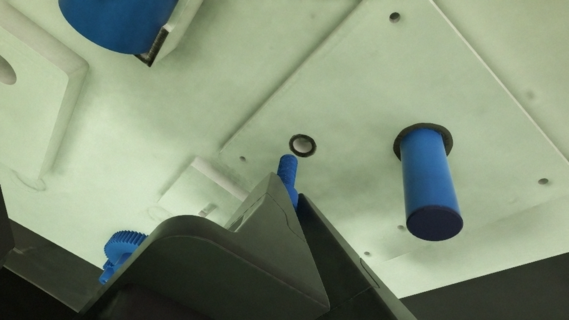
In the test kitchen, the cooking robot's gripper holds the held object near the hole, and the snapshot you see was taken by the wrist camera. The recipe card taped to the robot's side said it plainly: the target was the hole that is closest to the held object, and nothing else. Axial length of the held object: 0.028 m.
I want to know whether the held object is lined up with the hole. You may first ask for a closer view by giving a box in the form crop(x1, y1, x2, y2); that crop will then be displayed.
crop(240, 110, 340, 210)
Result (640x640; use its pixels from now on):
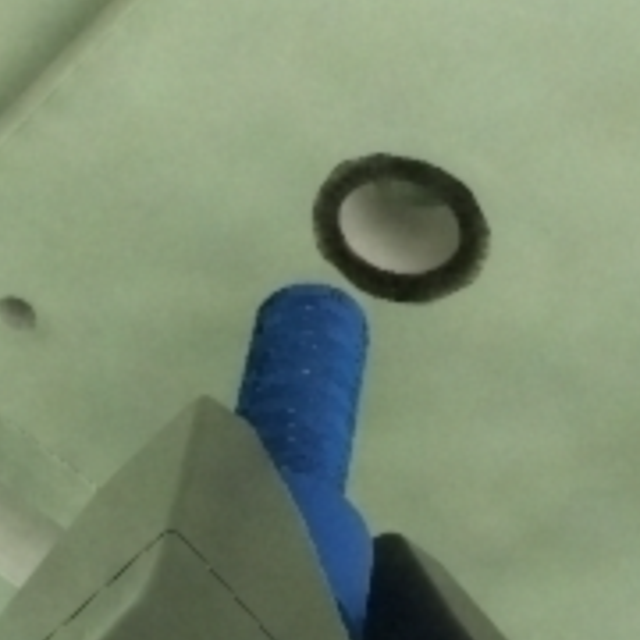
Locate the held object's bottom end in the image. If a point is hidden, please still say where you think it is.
(312, 327)
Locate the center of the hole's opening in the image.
(398, 230)
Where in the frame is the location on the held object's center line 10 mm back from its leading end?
(293, 426)
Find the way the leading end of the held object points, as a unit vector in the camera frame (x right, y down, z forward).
[0.13, -0.64, 0.76]
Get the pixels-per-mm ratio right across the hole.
14.3
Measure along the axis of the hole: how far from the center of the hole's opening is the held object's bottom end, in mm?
7.8 mm
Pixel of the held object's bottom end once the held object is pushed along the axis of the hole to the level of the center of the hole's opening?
(335, 258)
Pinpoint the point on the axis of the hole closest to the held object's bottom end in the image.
(377, 299)
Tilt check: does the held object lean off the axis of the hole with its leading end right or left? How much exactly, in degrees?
5° left
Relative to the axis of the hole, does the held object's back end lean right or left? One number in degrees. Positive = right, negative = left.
5
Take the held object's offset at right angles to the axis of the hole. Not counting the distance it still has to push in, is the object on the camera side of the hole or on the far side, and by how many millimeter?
On the far side, 4.2 mm.
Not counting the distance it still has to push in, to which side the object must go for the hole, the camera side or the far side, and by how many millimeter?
To the camera side, 4.2 mm.
